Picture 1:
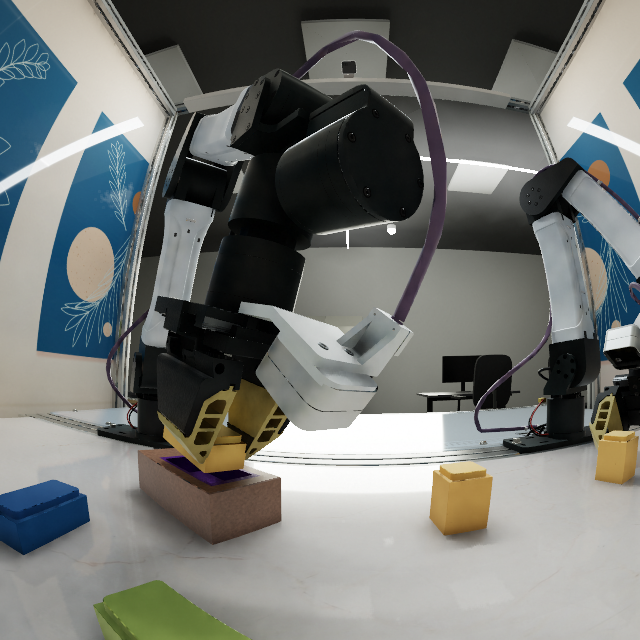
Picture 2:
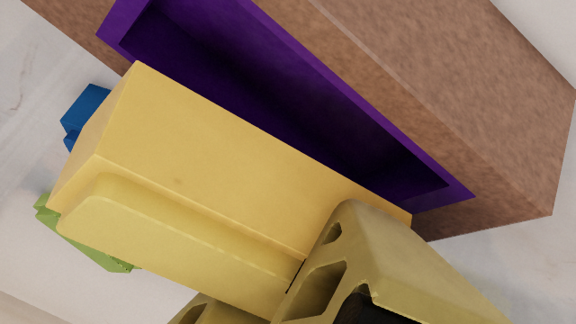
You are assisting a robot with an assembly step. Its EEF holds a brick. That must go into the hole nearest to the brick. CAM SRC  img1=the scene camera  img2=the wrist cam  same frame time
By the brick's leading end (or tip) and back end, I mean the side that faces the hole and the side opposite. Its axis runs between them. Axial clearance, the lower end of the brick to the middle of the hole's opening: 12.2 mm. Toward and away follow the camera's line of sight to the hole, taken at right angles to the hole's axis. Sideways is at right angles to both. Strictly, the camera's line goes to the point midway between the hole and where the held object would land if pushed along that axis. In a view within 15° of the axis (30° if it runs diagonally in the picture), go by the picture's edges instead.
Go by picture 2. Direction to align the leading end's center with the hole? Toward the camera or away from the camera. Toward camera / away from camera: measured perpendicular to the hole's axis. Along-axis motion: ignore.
Toward
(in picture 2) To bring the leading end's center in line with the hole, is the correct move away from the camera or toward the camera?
Toward
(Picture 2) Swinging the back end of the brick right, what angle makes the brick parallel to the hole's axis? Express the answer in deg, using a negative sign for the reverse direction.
-11
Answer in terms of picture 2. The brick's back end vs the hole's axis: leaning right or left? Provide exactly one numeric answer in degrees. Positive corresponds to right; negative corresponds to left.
+11
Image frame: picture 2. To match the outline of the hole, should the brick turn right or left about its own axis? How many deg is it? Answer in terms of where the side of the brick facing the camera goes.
0°
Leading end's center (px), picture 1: [200, 452]
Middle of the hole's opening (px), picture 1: [205, 467]
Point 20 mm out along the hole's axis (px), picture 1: [205, 441]
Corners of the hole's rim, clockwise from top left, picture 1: [164, 458], [202, 454], [253, 474], [210, 483]
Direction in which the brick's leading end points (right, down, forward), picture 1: [-0.19, 0.98, -0.11]
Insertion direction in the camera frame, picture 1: [-0.02, 0.98, -0.18]
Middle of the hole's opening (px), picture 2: [278, 112]
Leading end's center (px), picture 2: [248, 170]
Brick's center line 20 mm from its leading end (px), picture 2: [222, 258]
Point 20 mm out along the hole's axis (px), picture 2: [237, 187]
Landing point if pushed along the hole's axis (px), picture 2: [272, 127]
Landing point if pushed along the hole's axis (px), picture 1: [200, 468]
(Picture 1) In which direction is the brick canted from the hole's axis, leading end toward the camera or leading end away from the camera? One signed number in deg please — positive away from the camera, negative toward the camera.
+7
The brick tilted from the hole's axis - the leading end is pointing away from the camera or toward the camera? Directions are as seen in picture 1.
Away
